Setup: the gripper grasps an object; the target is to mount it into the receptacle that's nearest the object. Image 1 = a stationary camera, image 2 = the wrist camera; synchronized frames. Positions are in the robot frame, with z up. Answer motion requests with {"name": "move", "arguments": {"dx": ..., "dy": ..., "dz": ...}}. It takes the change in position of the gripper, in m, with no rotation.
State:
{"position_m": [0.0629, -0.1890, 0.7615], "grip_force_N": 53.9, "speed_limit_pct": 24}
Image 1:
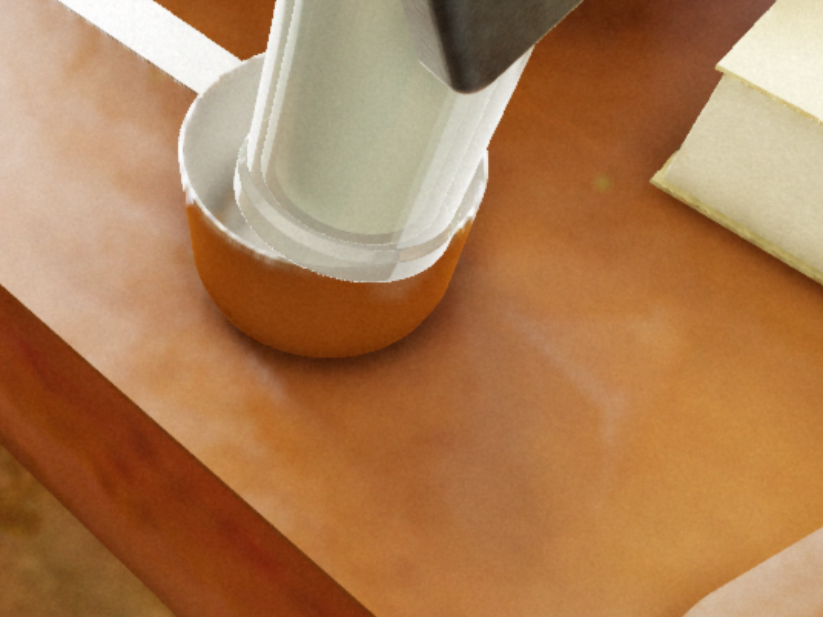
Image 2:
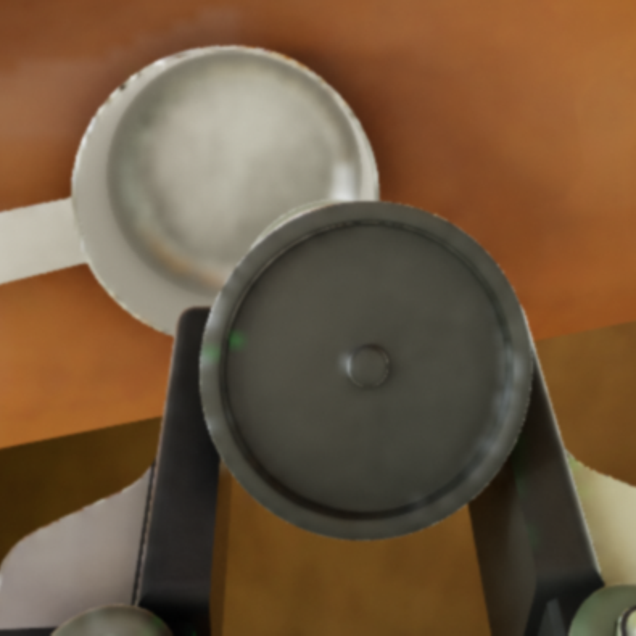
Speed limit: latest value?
24%
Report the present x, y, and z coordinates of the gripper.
[0.0629, -0.1890, 0.7615]
